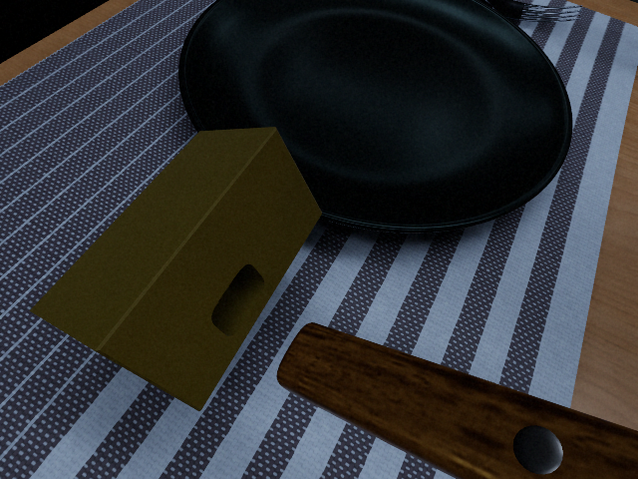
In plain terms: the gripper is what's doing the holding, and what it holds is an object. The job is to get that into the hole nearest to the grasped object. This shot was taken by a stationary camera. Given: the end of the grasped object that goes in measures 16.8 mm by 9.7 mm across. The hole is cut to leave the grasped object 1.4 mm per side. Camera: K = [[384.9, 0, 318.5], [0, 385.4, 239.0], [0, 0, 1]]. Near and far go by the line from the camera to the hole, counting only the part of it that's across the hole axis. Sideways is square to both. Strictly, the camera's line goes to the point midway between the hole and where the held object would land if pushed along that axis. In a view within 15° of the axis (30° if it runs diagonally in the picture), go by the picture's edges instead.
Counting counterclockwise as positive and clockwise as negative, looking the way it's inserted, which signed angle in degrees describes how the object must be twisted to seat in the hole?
-2°
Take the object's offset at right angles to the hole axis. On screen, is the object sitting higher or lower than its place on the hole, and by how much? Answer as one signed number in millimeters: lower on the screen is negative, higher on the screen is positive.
-9 mm
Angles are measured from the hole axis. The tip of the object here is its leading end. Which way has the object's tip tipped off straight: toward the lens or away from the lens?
Away from the lens, by 14°.
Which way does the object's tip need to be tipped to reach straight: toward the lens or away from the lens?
Toward the lens, by 14°.
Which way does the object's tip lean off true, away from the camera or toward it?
Away
